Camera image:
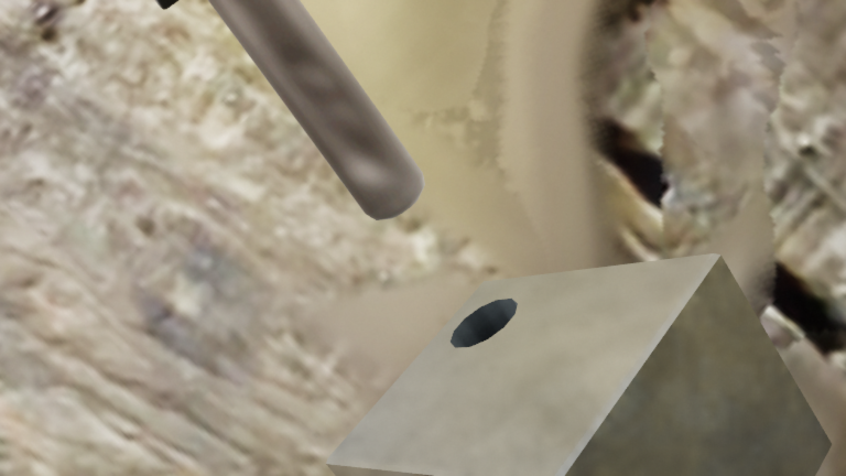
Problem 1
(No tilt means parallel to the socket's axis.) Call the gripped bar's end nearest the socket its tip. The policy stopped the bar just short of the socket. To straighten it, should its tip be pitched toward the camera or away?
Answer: Its tip should be pitched away from the camera.

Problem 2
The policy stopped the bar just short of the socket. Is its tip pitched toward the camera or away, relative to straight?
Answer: Its tip is pitched toward the camera.

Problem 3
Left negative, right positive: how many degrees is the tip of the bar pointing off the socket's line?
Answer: 2°

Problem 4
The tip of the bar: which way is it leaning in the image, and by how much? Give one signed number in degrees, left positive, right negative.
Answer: -2°
